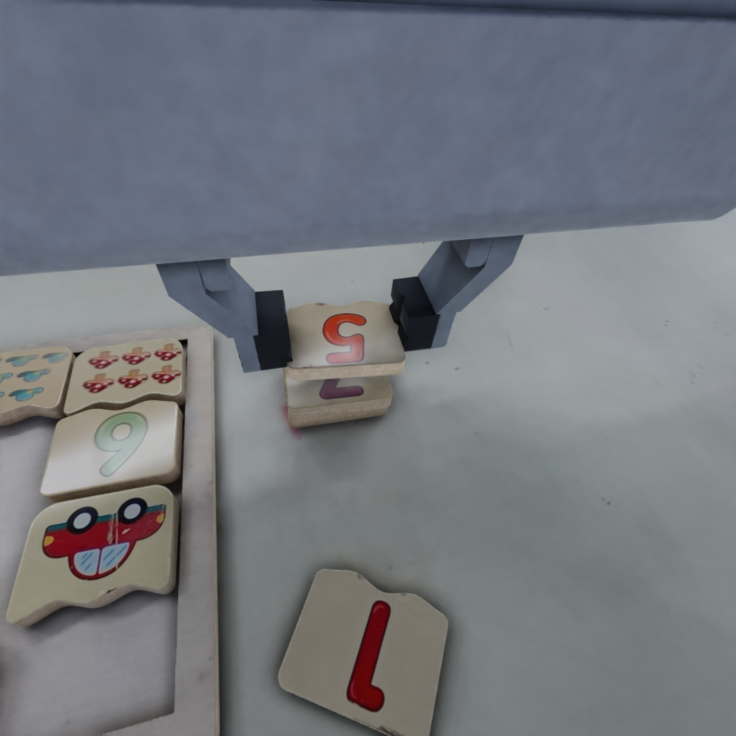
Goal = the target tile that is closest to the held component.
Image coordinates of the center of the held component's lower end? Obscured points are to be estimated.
(343, 343)
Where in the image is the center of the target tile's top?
(335, 371)
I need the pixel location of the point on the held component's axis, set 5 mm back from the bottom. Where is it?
(343, 333)
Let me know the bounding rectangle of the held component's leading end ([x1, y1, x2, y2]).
[287, 311, 404, 381]
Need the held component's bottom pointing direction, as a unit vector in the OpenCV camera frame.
[-0.06, 0.63, 0.78]
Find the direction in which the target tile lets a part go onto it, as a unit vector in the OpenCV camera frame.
[-0.07, 0.64, 0.77]
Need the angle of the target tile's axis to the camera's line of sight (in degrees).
39
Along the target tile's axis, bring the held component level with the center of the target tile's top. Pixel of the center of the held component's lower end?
(342, 370)
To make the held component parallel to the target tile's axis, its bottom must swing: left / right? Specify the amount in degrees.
0 deg
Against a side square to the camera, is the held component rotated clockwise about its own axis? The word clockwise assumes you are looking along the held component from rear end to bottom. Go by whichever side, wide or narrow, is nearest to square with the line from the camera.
no
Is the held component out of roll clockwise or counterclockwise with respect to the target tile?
clockwise
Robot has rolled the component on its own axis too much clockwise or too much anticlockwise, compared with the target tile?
clockwise
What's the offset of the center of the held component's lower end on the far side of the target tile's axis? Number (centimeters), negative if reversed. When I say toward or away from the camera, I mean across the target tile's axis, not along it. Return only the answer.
0.05
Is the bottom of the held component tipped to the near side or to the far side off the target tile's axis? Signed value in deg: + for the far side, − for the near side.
1
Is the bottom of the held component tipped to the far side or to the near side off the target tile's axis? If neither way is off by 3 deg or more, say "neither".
neither
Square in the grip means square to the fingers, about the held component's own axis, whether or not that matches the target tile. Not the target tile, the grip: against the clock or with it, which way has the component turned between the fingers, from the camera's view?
with
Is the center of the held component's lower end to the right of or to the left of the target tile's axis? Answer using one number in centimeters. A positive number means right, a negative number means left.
0.24
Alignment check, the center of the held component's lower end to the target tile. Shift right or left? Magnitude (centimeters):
0.24 cm left
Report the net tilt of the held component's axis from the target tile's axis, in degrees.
1
